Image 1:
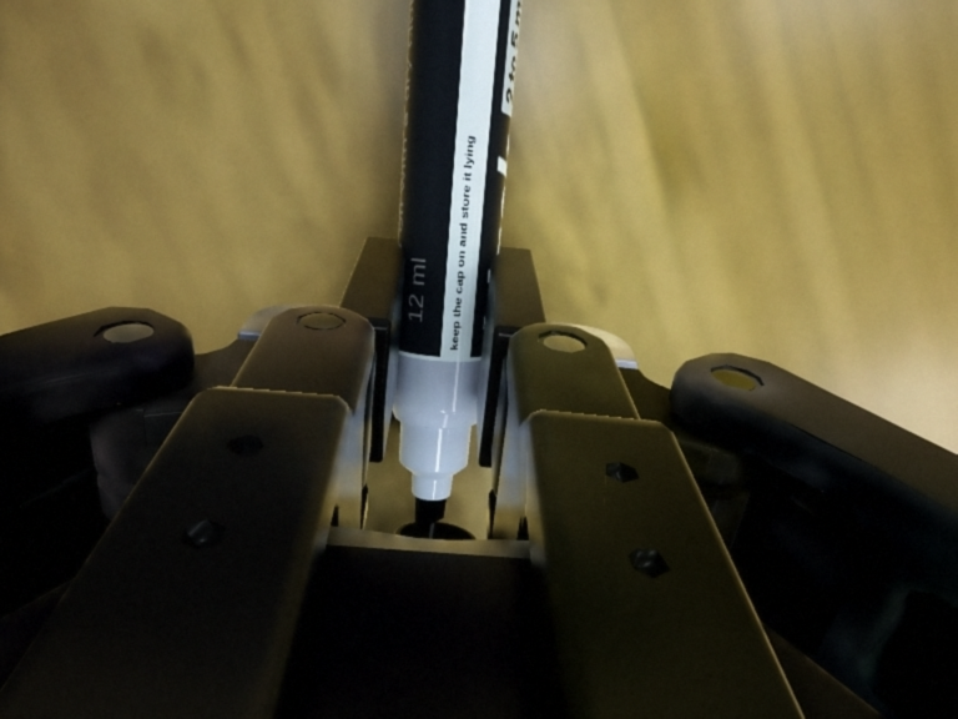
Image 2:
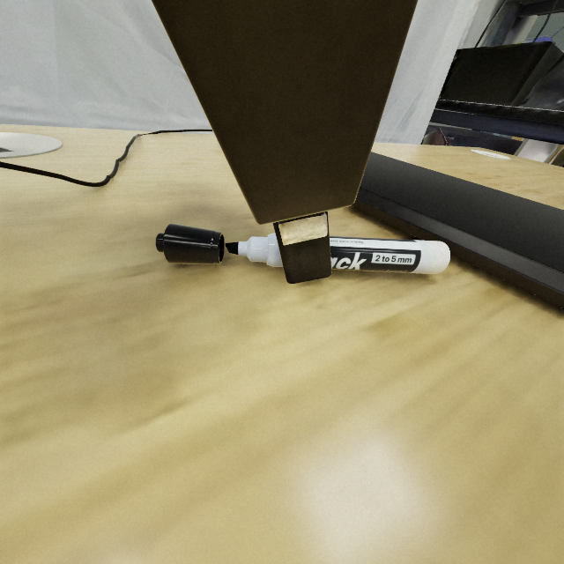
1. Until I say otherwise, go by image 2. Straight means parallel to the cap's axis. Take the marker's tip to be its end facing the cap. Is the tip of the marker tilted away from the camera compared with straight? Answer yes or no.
no
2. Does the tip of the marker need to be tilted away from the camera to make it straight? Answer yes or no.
yes
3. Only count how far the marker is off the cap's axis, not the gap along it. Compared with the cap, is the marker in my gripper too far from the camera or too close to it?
It's too far from the camera.
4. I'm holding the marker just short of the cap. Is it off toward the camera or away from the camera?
It's off away from the camera.
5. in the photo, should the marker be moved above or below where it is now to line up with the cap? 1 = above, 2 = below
2
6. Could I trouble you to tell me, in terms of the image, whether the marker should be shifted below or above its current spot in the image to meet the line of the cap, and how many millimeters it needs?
Below, 1.0 mm
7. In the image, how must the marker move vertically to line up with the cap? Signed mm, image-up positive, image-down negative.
-1.0 mm
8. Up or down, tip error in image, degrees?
Down 3°
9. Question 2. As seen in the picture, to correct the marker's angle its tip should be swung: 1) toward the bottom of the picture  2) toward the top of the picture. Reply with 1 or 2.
2
